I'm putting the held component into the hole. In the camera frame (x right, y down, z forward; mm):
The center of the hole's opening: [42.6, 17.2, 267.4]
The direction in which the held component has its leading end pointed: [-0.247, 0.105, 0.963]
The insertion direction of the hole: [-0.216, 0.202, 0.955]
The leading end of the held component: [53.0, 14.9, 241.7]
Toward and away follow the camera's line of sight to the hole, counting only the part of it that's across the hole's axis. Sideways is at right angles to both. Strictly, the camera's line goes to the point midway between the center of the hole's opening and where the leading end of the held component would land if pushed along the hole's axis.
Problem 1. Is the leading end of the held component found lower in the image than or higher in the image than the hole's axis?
Lower

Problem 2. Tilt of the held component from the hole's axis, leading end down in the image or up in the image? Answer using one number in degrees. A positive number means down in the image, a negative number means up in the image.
-6

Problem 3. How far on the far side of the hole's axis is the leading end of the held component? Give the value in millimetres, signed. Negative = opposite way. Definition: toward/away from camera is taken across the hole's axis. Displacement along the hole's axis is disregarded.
3
